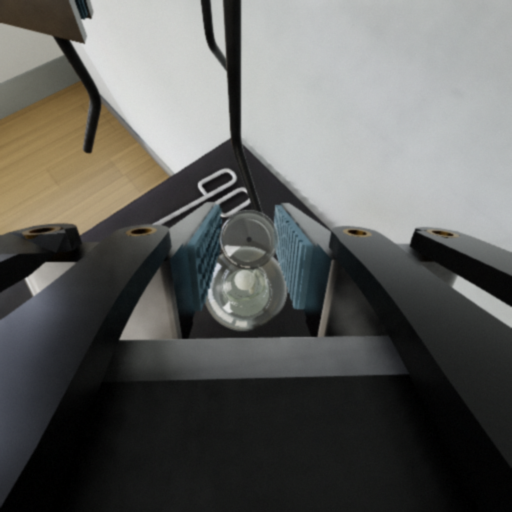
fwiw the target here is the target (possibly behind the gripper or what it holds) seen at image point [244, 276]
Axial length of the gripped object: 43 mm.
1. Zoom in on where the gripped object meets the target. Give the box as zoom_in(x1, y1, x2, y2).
zoom_in(210, 180, 330, 300)
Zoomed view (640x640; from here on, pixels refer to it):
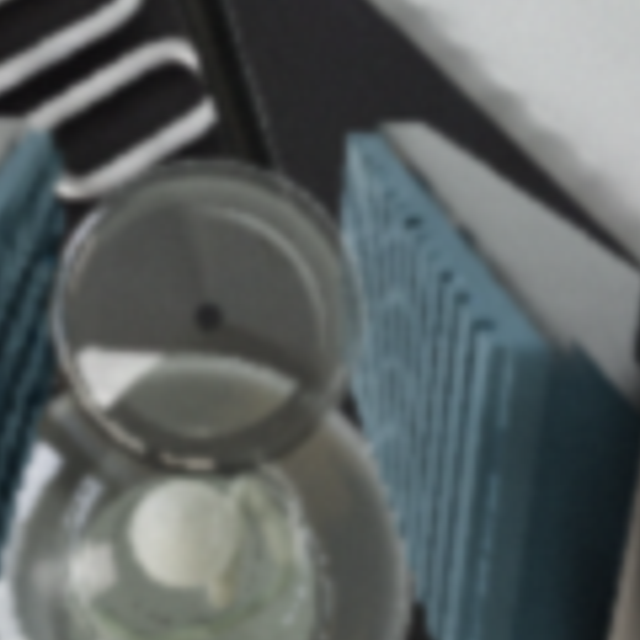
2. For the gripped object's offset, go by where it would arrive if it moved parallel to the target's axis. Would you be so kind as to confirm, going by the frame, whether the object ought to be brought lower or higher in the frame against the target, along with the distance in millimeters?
Lower, 9.8 mm
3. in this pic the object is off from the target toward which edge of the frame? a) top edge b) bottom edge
a
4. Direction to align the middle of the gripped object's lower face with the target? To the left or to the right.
left
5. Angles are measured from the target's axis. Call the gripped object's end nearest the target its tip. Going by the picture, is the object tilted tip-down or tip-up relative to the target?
tip-up
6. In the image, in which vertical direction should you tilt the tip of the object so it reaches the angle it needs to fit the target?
Down
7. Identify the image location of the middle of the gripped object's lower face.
[203, 329]
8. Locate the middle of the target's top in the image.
[182, 513]
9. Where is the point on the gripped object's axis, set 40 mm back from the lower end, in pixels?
[208, 319]
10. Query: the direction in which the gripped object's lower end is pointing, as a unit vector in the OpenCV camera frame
[-0.05, -0.05, 1.00]
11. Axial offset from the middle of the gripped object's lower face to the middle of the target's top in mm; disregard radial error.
Hard to tell when looking along the axis: about 41 to 60 mm. A look from the side would help.
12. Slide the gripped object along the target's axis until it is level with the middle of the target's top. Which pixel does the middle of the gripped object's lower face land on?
[204, 452]
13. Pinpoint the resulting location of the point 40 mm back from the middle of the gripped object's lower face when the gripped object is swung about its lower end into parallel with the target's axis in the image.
[202, 148]
